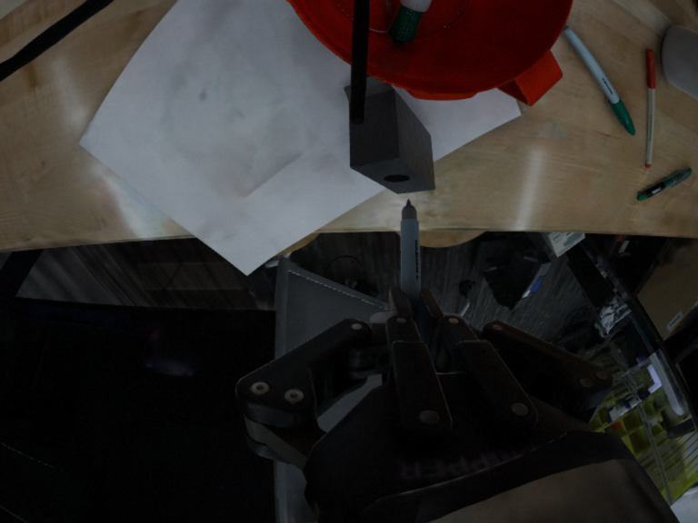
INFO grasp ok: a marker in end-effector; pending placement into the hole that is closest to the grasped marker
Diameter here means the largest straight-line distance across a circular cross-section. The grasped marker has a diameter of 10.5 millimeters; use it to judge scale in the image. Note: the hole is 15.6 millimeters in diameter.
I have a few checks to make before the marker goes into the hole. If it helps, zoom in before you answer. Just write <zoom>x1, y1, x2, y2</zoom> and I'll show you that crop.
<zoom>360, 130, 500, 270</zoom>
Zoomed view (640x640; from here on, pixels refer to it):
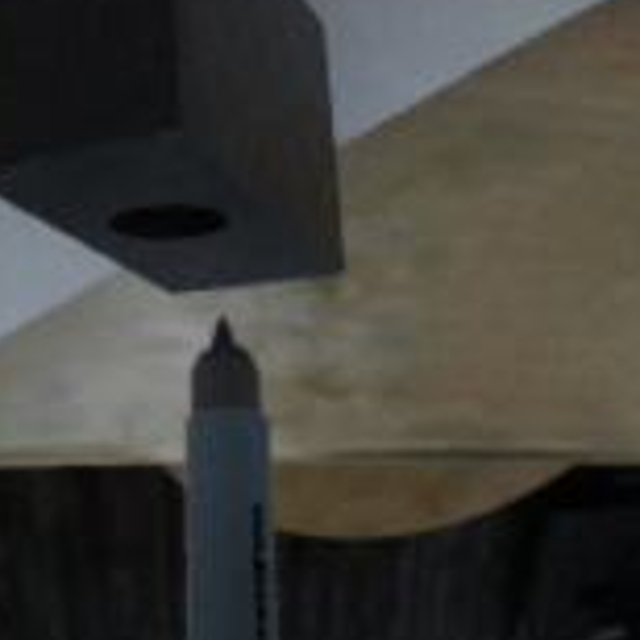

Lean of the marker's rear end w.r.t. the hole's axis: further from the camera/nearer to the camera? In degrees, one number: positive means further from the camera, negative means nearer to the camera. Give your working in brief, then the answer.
If it were straight, the marker would be seen about 77° from end-on
It's seen about 62° from end-on
Its rear end leans 77 - 62 = 15° nearer to the camera, so its leading end points further from the camera
Answer: -15

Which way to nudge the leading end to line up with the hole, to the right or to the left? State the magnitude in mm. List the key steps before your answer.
Leading end at [222, 317], hole at [168, 223]
Gap along the axis ≈ 13.6 mm
Pushed straight in, it lands at [217, 215]
Its miss has a component of 49.2 px to the right
Scale that way ≈ 7.74 px/mm
Offset = 49.2 / 7.74 = 6.4 mm
Answer: left, 6.4 mm
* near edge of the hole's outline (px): [166, 205]
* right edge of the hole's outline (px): [228, 220]
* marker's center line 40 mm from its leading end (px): [231, 623]
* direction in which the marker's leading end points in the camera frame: [0.04, -0.96, 0.29]
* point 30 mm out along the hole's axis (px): [177, 450]
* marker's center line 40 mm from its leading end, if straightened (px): [233, 636]
